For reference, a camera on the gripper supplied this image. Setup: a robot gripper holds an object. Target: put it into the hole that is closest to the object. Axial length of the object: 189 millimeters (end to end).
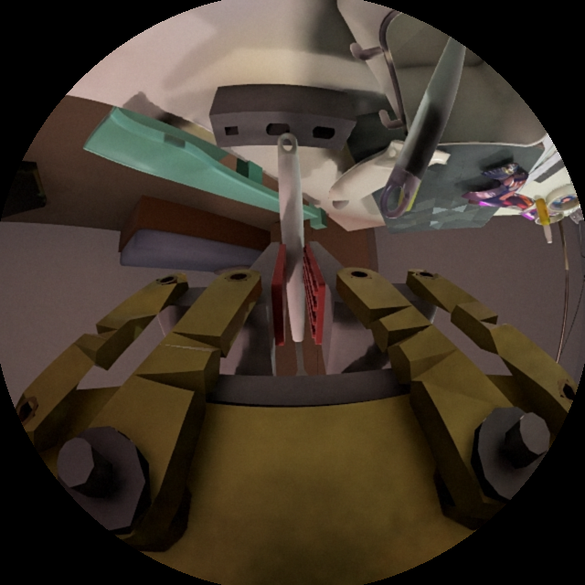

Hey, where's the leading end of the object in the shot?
x=286, y=134
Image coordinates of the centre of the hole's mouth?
x=278, y=129
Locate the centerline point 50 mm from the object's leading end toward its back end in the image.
x=290, y=192
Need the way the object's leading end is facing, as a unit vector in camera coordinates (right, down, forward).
[-0.05, -1.00, 0.02]
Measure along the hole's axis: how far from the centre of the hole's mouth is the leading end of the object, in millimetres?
2.0 mm
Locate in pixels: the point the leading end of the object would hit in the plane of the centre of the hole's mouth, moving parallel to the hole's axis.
x=286, y=132
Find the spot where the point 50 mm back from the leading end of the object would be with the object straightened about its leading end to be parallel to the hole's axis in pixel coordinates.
x=289, y=191
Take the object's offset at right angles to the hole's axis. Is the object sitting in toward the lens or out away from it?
out
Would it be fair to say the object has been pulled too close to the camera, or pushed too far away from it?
pushed
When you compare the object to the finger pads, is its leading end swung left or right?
left
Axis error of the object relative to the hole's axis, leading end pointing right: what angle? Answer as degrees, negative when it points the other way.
-1
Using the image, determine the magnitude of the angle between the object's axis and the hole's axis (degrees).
1°
